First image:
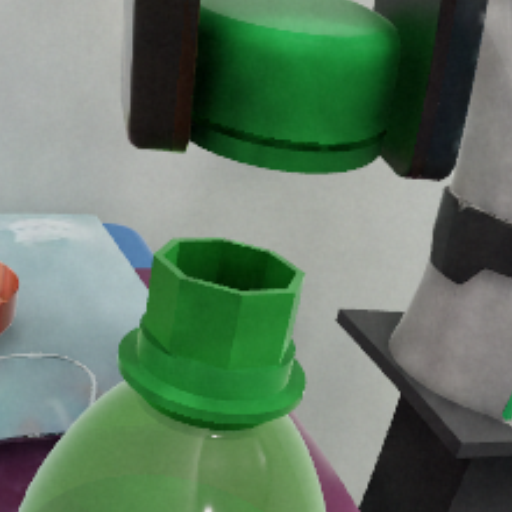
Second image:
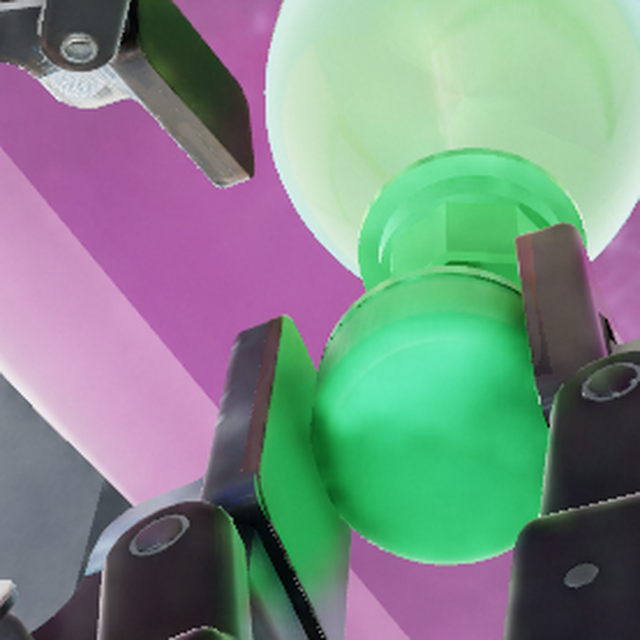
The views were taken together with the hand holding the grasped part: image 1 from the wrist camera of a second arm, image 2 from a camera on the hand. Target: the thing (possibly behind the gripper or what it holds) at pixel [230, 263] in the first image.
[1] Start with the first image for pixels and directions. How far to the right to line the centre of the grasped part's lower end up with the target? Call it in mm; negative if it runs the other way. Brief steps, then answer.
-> Leading end at (275, 121), target at (230, 263)
Gap along the axis ≈ 24.7 mm
Pushed straight on, it lands at (247, 288)
Its miss has a component of 20.4 px to the right
Scale that way ≈ 6.61 px/mm
Offset = 20.4 / 6.61 = 3.1 mm
So: -3.1
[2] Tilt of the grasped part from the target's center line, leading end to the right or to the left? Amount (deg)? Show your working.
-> Leading end at (275, 121)
10 mm back along its center line: (283, 52)
If it were straight, that would be at (285, 48)
The difference has a component of 1.1 px to the left
At about 7.74 px/mm, that's 1.1 / 7.74 = 0.1 mm
Its back end leans asin(0.1 / 10) = 1° that way, so its leading end points to the right
So: 1° right
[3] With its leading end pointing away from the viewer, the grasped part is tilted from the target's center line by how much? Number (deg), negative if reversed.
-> 14
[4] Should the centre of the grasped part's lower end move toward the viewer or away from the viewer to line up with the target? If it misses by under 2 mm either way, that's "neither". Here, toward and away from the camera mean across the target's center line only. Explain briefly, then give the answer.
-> The first image: leading end at (275, 121), target at (230, 263)
The second image: leading end at (447, 387), target at (476, 326)
Let g be the gap along the axis, d the offset away from the first image's camera, and s the offset to the right in the first image
s ≈ 3.1 mm
In the first image it looks 20.1 mm out along the axis: 0.94 g + 0.34 d = 20.1
In the second image it looks 6.8 mm out along the axis: 0.57 g + 0.82 d + 0.05 s = 6.8
Solving: g = 24.6 mm, d = -9.0 mm
So: Away
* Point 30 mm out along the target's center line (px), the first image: (259, 73)
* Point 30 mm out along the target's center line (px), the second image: (484, 476)
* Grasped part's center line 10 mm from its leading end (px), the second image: (447, 423)
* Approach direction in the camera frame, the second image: [-0.04, -0.49, 0.87]
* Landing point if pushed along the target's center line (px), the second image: (445, 270)
